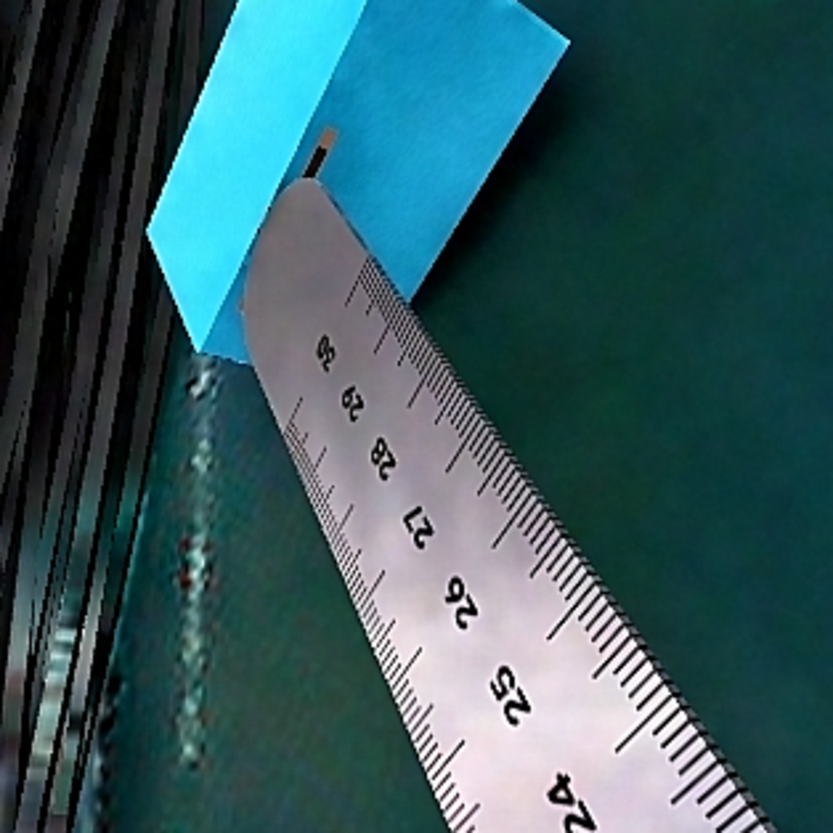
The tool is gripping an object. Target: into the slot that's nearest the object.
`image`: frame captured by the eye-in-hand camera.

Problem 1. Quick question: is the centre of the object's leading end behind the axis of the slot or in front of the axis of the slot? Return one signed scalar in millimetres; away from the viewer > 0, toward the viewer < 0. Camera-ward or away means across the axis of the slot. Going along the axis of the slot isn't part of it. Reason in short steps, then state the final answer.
Leading end at [261, 232], slot at [284, 226]
Gap along the axis ≈ 8.1 mm
Pushed straight in, it lands at [246, 204]
Its miss has a component of 38.1 px toward the viewer
Scale that way ≈ 5.83 px/mm
Offset = 38.1 / 5.83 = 6.5 mm
Answer: -6.5
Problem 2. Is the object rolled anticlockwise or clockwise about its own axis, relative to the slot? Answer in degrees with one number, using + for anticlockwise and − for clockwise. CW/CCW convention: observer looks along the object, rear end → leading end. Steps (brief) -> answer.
Across its leading end, its midline runs from [248, 266] to [276, 196]
Matched to the slot, that would run from [246, 266] to [278, 197]
So it's rolled about 3° anticlockwise
Answer: 3
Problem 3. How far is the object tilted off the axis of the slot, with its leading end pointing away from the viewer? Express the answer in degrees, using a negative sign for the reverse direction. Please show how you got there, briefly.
If it were straight, the object would be seen about 34° from end-on
It's seen about 29° from end-on
Its rear end leans 34 - 29 = 5° toward the viewer, so its leading end points away from the viewer
Answer: 5
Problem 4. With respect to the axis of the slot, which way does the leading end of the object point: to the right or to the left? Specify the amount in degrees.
1 deg right
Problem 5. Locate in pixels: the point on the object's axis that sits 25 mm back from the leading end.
[310, 323]
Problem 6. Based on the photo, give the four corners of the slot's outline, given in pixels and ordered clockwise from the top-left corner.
[318, 146], [327, 150], [254, 297], [245, 294]
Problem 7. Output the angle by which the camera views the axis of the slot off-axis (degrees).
34
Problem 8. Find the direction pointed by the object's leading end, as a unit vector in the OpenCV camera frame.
[-0.40, -0.67, 0.62]
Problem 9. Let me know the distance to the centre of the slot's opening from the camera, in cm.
13.6 cm
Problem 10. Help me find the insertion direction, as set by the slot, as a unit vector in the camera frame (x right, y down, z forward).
[-0.44, -0.71, 0.55]
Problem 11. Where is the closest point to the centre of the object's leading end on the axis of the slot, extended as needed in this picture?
[301, 253]
